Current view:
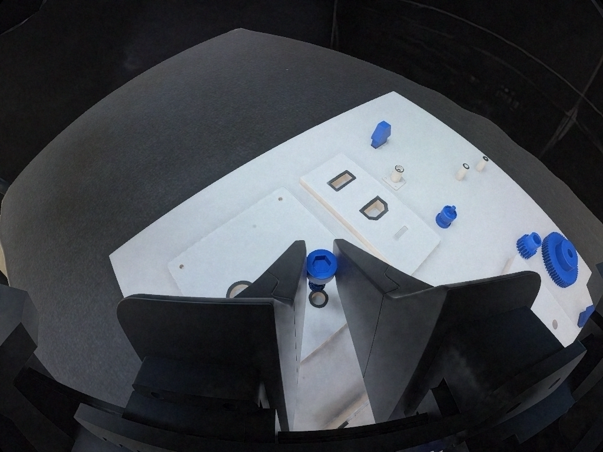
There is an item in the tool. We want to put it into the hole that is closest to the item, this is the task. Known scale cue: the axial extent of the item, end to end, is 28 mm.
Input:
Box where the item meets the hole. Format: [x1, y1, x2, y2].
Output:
[260, 240, 360, 340]
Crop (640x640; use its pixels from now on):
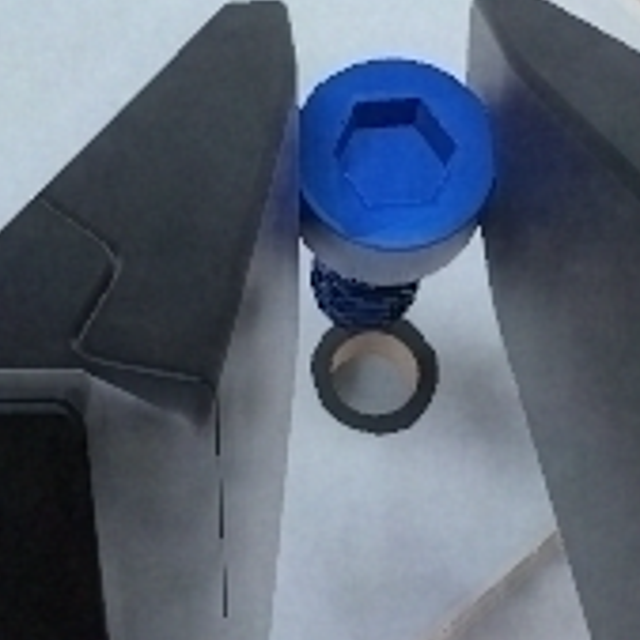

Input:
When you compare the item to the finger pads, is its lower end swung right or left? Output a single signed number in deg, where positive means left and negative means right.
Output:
0

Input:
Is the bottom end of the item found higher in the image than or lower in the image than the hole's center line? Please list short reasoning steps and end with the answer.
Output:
Lower end at (363, 281), hole at (374, 372)
Gap along the axis ≈ 39.4 mm
Pushed straight in, it lands at (336, 396)
Its miss has a component of 24.5 px down in the image
Scale that way ≈ 9.65 px/mm
Offset = 24.5 / 9.65 = 2.5 mm
So: Lower
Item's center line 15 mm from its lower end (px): (376, 218)
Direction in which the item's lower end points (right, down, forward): [0.00, 0.49, 0.87]
